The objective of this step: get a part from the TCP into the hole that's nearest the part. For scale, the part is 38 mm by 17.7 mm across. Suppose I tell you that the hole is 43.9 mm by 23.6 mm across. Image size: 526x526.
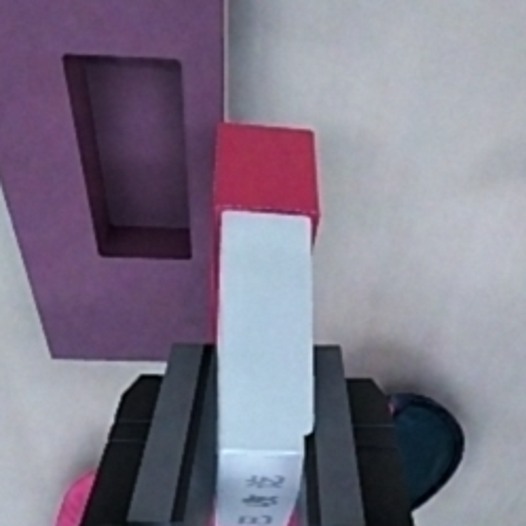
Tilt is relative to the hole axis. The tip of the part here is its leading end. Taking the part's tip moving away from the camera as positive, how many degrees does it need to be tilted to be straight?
15°
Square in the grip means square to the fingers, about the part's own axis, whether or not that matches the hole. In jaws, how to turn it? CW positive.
-6°
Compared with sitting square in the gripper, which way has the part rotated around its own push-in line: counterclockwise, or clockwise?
It has rotated clockwise, by 6 degrees.
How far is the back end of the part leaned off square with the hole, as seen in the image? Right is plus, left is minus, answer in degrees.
3°
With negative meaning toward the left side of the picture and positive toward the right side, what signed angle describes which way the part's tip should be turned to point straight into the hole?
+3°
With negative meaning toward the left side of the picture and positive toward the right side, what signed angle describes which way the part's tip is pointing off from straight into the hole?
-3°
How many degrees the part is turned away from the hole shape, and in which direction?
3° clockwise
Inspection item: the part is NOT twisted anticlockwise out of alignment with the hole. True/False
True
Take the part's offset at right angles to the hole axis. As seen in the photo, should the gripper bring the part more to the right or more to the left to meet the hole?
It should bring it more to the left.
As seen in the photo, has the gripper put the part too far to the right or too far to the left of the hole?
It has put it too far to the right.
